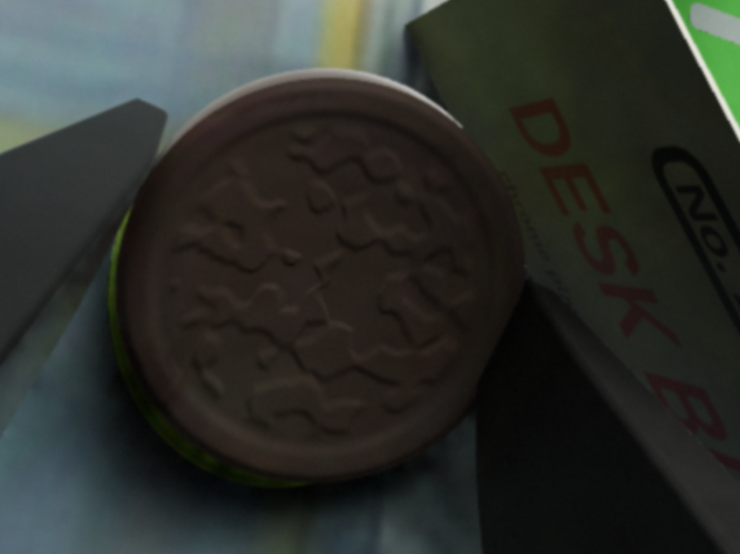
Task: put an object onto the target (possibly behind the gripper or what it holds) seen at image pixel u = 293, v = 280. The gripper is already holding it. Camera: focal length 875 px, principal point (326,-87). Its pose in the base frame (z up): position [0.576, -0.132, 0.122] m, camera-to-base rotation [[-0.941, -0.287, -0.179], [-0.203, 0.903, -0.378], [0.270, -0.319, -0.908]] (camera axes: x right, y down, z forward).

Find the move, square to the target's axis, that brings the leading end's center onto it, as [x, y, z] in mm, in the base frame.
[-0.1, 3.0, 0.0]
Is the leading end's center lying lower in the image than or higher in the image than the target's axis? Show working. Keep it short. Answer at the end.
Leading end at (320,258), target at (293,280)
Gap along the axis ≈ 11.1 mm
Pushed straight on, it lands at (297,255)
Its miss has a component of 24.9 px up in the image
Scale that way ≈ 8.54 px/mm
Offset = 24.9 / 8.54 = 2.9 mm
=> higher
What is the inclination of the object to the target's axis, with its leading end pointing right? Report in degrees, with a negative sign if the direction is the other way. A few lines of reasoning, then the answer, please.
Leading end at (320,258)
10 mm back along its center line: (328,300)
If it were straight, that would be at (345,262)
The difference has a component of 14.4 px left
At about 9.2 px/mm, that's 14.4 / 9.2 = 1.6 mm
Its back end leans asin(1.6 / 10) = 9° that way, so its leading end points right
=> +9
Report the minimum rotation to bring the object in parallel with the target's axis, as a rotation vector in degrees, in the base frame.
[23, -4, 0]
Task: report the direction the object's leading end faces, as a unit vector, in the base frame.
[-0.08, -0.39, -0.92]
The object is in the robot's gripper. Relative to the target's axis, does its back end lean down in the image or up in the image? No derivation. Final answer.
down
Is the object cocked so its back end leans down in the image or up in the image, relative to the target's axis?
down
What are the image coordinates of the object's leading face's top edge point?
(327,65)
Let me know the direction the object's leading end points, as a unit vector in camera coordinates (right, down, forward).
[-0.10, -0.04, 0.99]
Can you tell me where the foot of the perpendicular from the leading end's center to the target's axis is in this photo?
(316,286)
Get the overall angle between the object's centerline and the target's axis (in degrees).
24 deg
